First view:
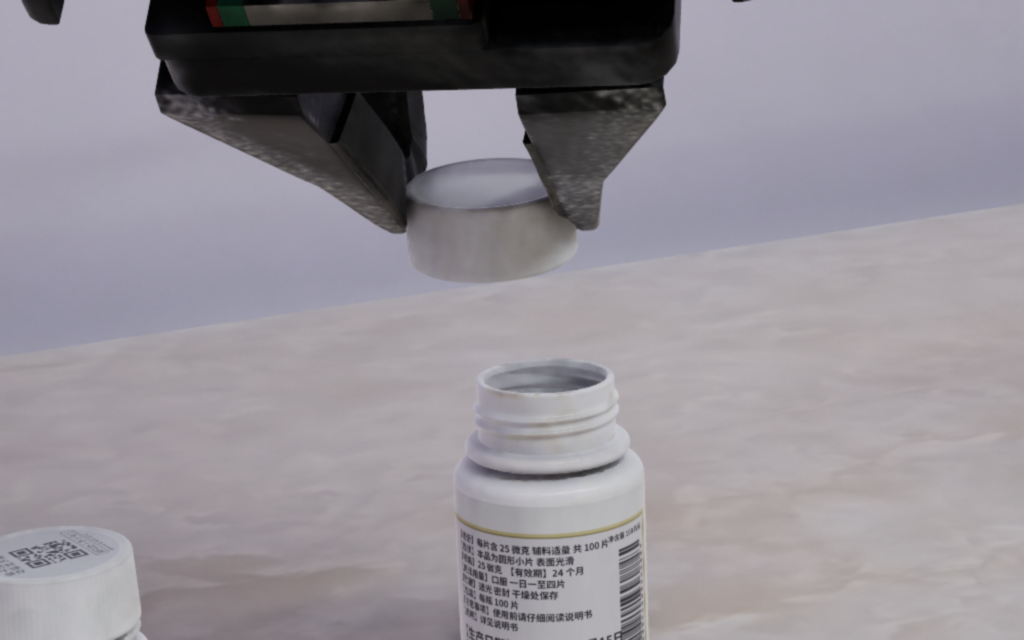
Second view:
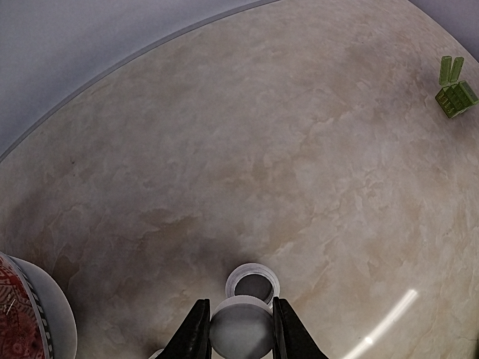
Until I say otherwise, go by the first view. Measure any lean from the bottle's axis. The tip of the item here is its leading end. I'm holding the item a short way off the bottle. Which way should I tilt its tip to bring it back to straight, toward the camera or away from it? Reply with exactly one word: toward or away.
toward
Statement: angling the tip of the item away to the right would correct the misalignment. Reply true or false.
false
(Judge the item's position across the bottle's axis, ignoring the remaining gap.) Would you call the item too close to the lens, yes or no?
Yes
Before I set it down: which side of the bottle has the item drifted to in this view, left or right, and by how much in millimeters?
Left, 8.2 millimeters
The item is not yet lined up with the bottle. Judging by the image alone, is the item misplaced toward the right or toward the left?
Toward the left
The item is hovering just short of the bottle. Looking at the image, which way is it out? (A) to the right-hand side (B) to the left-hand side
B
